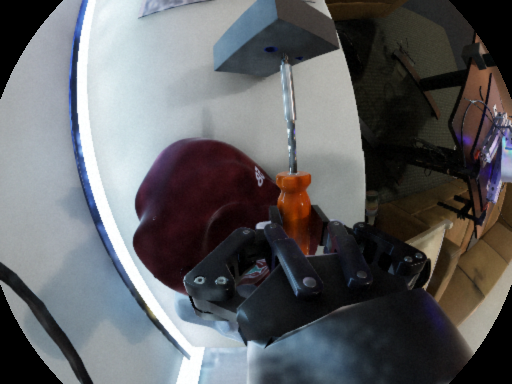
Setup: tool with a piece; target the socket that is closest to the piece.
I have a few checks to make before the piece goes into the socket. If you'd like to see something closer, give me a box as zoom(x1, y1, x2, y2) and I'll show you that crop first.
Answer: zoom(230, 0, 330, 100)
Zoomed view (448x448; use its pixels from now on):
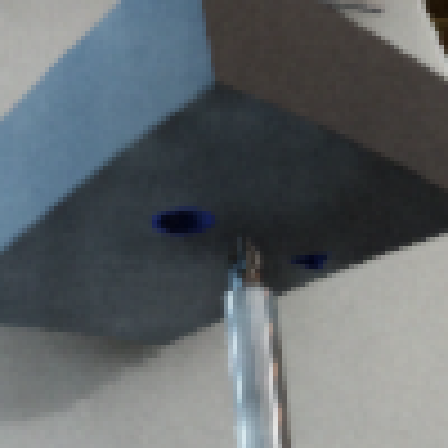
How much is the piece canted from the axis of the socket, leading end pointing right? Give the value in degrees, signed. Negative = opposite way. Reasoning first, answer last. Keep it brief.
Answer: Leading end at x=242, y=238
30 mm back along its center line: x=258, y=380
If it were straight, that would be at x=257, y=380
The difference has a component of 0.7 px right
At about 5.53 px/mm, that's 0.7 / 5.53 = 0.1 mm
Its tail end leans asin(0.1 / 30) = 0° that way
Answer: 0
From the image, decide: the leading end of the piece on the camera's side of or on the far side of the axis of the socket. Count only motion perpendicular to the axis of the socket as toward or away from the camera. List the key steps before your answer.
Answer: Leading end at x=242, y=238, socket at x=183, y=222
Gap along the axis ≈ 7.3 mm
Pushed straight in, it lands at x=238, y=206
Its miss has a component of 11.7 px towards the camera
Scale that way ≈ 2.23 px/mm
Offset = 11.7 / 2.23 = 5.2 mm
Answer: Camera's side
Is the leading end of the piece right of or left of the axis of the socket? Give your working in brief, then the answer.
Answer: Leading end at x=242, y=238, socket at x=183, y=222
Gap along the axis ≈ 7.3 mm
Pushed straight in, it lands at x=238, y=206
Its miss has a component of 56.2 px right
Scale that way ≈ 5.25 px/mm
Offset = 56.2 / 5.25 = 10.7 mm
Answer: Right
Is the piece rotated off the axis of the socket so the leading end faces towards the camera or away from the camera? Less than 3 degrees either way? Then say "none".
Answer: none
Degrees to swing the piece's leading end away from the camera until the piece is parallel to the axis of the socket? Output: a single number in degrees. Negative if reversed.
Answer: 0
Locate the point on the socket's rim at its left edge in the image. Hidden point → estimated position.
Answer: x=156, y=224
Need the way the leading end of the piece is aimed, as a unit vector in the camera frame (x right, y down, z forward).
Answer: [-0.08, -0.96, -0.28]
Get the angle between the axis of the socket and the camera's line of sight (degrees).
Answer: 63
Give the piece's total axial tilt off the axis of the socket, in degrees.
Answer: 0
